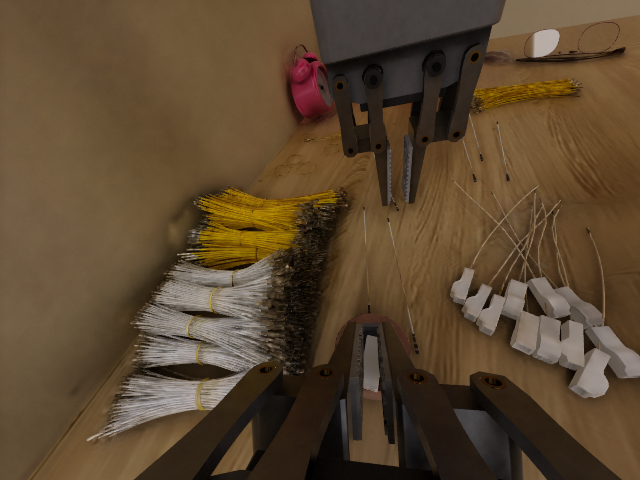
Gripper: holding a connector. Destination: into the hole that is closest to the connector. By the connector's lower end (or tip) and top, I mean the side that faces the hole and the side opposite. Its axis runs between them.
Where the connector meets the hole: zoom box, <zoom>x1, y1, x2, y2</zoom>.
<zoom>270, 290, 430, 450</zoom>
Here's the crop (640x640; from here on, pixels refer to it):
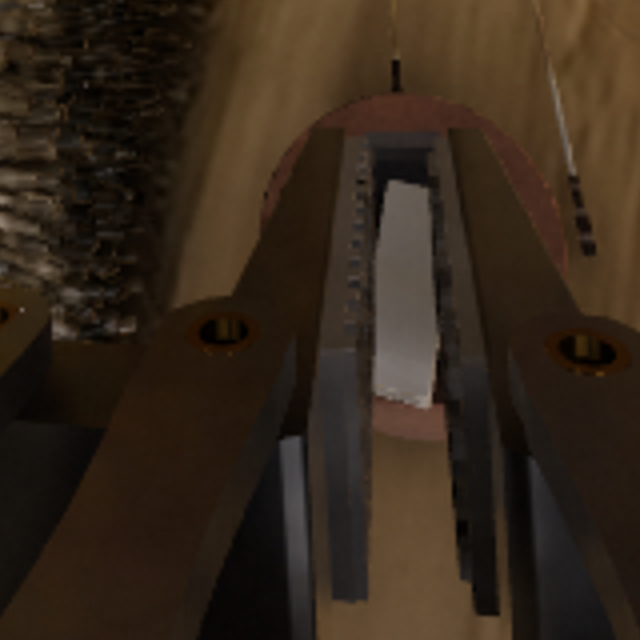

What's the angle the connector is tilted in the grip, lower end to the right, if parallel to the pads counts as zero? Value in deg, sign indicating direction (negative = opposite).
0

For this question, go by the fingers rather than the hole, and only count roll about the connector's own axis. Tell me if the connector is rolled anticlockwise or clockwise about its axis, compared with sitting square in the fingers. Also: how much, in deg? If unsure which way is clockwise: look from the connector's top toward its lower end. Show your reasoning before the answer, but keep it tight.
Across its lower end, its midline runs from (373, 285) to (444, 304)
Square in the fingers, that would run from (373, 293) to (444, 296)
So it's rolled about 12° clockwise
Answer: clockwise, 12 degrees

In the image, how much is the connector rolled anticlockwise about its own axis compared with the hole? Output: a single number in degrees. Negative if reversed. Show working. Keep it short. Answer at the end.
Across its lower end, its midline runs from (373, 285) to (444, 304)
Matched to the hole, that would run from (373, 293) to (444, 296)
So it's rolled about 12° clockwise
Answer: -12

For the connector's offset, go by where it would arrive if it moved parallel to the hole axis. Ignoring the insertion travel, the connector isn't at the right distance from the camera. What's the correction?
Move it farther from the camera.
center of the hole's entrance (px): (407, 233)
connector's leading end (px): (408, 295)
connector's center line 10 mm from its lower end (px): (407, 273)
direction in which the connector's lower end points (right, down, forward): [0.18, 0.66, 0.73]
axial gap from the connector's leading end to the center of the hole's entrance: 6.6 mm
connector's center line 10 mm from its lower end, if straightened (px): (405, 273)
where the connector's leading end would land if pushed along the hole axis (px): (410, 308)
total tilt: 2 degrees
